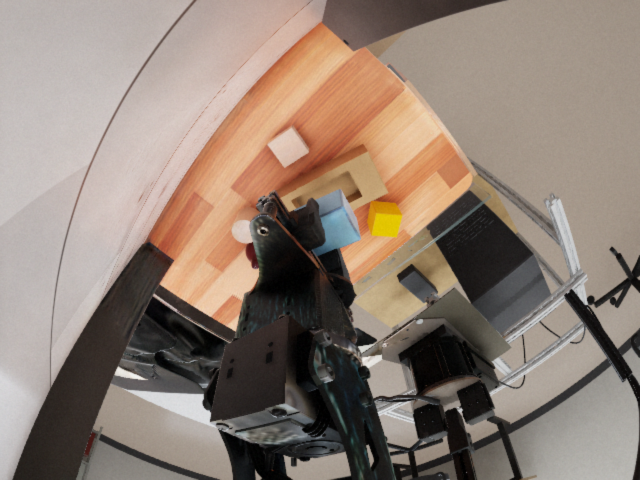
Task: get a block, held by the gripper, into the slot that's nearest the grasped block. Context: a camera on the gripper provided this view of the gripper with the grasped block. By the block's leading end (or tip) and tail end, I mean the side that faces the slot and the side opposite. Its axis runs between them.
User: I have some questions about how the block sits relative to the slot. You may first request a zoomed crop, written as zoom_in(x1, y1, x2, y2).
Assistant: zoom_in(210, 50, 410, 250)
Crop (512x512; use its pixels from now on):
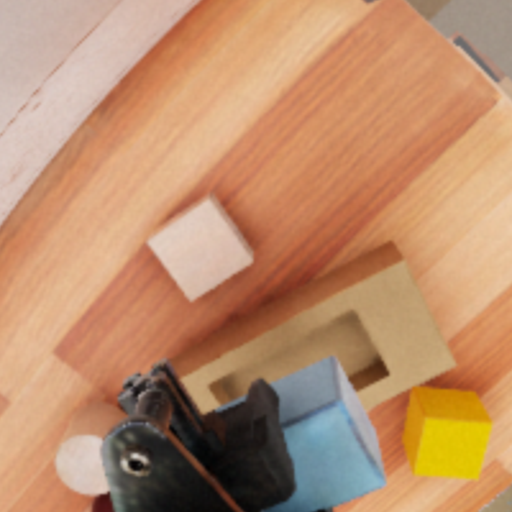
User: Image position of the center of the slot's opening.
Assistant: (299, 379)
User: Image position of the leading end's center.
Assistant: (260, 436)
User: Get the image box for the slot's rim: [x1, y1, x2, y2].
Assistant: [206, 307, 390, 447]
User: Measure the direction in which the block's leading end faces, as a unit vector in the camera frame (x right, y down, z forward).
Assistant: [0.00, -0.55, 0.84]
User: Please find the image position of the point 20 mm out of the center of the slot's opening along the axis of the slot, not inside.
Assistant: (301, 402)
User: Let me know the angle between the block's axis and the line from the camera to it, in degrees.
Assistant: 29 degrees
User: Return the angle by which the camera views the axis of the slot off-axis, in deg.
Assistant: 25 degrees
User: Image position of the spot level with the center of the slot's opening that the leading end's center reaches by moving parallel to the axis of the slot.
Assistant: (260, 341)
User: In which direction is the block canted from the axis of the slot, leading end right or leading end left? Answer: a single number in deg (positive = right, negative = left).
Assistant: 2
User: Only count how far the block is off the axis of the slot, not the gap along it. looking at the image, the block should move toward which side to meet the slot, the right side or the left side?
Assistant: the right side
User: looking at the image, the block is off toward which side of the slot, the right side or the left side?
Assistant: the left side
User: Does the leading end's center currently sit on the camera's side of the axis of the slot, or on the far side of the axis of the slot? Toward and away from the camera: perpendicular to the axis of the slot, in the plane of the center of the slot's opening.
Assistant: camera's side
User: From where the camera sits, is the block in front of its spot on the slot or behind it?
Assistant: in front
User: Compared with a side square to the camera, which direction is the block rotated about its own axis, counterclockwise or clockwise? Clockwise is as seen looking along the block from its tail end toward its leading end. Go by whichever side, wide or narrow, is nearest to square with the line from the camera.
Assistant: counterclockwise
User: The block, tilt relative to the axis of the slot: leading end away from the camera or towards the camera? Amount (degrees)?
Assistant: towards, 1 degree
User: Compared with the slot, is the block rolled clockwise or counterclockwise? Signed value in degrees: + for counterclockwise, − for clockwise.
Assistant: -2
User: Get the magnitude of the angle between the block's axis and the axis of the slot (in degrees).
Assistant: 2 degrees
